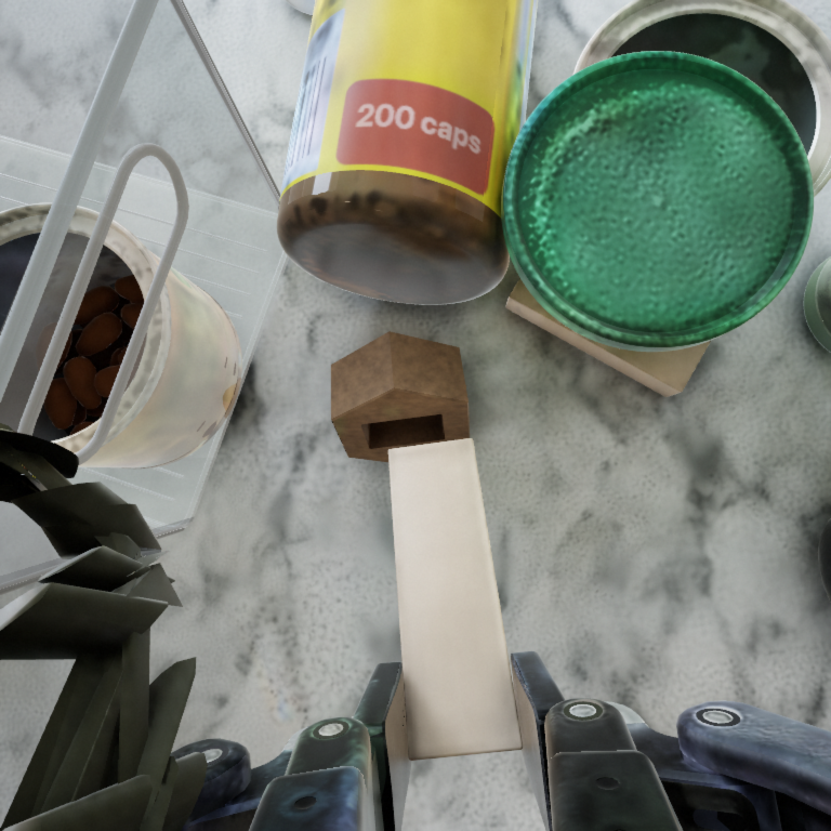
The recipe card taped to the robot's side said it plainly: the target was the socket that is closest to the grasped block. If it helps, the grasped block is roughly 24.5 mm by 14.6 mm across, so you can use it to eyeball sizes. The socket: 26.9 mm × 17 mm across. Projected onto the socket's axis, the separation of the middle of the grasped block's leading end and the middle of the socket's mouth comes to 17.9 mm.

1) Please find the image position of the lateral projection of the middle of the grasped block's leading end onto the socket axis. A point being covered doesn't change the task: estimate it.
(408, 479)
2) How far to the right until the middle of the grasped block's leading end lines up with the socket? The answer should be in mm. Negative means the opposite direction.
-8.1
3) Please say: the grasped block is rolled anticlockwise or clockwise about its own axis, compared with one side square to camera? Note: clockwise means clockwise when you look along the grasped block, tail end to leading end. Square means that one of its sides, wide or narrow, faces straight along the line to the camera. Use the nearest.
anticlockwise
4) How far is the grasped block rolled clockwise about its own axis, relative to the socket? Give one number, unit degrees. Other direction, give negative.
-1
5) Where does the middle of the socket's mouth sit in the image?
(404, 432)
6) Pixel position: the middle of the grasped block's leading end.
(432, 454)
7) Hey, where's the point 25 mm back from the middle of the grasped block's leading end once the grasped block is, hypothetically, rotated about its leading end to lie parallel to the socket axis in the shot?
(441, 535)
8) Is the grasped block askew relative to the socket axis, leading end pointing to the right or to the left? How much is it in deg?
0°
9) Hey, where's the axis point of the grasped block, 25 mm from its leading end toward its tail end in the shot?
(441, 535)
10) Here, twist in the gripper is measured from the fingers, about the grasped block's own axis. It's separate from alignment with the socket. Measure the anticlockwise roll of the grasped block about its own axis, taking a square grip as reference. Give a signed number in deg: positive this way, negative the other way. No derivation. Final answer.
2
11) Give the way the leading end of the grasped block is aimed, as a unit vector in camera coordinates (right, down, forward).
[-0.09, -0.85, 0.53]
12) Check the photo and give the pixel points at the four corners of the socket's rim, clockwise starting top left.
(360, 424), (442, 413), (445, 439), (369, 449)
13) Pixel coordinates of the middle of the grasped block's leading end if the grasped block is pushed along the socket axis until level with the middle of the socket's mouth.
(426, 404)
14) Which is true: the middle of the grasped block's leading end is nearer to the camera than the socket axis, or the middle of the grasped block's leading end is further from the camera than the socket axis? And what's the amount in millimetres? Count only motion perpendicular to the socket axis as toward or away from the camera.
nearer, 15.7 mm
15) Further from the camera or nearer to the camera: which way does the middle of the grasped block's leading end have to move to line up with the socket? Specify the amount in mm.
further, 15.7 mm
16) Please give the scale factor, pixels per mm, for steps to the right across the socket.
2.9
